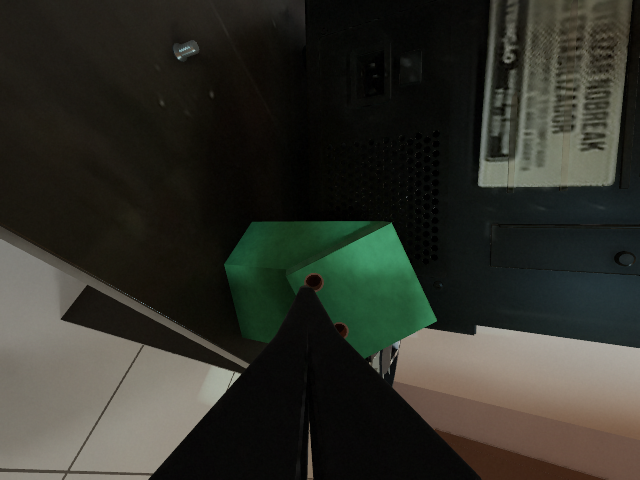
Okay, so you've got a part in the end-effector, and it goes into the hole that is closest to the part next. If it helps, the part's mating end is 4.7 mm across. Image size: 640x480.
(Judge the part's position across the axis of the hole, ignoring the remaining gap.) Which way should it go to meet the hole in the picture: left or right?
Right
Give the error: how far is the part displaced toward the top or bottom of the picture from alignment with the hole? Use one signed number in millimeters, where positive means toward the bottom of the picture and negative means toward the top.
+2 mm
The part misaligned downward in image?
Yes
